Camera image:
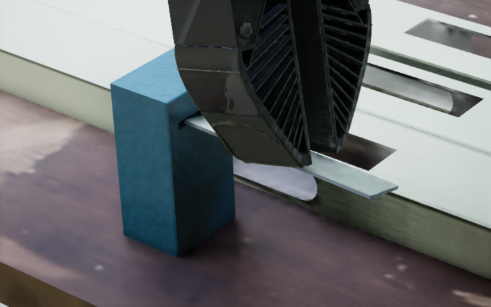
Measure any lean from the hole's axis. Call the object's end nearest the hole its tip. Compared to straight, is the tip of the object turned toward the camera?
No
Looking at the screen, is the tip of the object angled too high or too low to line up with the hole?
Too high
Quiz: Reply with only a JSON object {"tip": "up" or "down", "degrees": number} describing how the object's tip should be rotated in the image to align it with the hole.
{"tip": "down", "degrees": 2}
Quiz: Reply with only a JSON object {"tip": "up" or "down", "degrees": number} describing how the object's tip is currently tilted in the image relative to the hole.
{"tip": "up", "degrees": 2}
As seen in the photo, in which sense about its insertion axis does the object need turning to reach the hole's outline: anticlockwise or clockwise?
anticlockwise
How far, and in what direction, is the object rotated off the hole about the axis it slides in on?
13 degrees clockwise
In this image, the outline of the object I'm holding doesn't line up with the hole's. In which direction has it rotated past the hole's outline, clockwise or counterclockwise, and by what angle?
Clockwise, 13°.
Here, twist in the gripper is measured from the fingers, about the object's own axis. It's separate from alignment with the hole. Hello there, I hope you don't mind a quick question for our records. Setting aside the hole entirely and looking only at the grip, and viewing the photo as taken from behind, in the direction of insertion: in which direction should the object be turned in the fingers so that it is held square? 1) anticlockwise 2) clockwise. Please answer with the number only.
1
